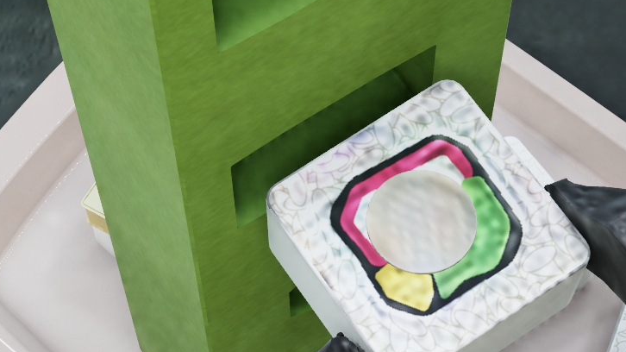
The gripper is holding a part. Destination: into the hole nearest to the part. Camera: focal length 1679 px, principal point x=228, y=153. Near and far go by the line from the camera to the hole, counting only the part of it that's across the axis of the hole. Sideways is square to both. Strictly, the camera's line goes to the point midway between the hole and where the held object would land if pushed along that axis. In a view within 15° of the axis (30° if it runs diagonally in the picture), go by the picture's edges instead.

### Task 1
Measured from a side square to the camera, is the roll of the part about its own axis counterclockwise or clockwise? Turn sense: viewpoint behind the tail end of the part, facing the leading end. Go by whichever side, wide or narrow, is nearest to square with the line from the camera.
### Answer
Clockwise
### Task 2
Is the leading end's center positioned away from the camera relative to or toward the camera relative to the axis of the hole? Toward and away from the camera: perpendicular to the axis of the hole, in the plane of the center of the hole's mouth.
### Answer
Toward
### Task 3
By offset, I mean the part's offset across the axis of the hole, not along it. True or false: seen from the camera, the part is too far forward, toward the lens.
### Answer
True
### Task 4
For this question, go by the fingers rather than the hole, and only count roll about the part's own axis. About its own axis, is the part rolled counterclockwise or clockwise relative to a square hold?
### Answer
Clockwise
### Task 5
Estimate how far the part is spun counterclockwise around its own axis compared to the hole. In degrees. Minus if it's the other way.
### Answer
2.4
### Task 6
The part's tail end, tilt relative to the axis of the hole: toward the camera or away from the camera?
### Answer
Away
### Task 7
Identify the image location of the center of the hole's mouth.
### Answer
x=334, y=138
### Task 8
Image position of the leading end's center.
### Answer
x=354, y=156
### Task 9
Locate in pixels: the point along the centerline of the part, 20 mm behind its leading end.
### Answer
x=427, y=253
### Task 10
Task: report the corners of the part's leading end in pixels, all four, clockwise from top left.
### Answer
x=260, y=191, x=449, y=73, x=440, y=124, x=264, y=236
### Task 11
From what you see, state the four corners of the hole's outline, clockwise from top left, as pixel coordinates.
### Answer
x=230, y=164, x=436, y=41, x=429, y=115, x=237, y=231
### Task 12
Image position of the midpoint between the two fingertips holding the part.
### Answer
x=443, y=267
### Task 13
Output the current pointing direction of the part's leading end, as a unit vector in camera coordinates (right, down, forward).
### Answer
[-0.55, -0.76, 0.35]
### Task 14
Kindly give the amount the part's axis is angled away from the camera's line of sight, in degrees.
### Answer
72.0
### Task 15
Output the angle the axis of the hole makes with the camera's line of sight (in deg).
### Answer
66.6
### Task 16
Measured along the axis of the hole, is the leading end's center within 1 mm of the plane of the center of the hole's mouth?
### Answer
No
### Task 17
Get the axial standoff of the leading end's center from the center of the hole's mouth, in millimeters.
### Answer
6
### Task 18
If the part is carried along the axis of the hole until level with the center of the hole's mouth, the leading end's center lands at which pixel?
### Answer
x=333, y=129
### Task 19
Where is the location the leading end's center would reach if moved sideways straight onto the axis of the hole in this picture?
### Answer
x=355, y=165
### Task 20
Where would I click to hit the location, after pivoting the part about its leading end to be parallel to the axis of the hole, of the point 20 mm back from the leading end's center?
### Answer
x=427, y=249
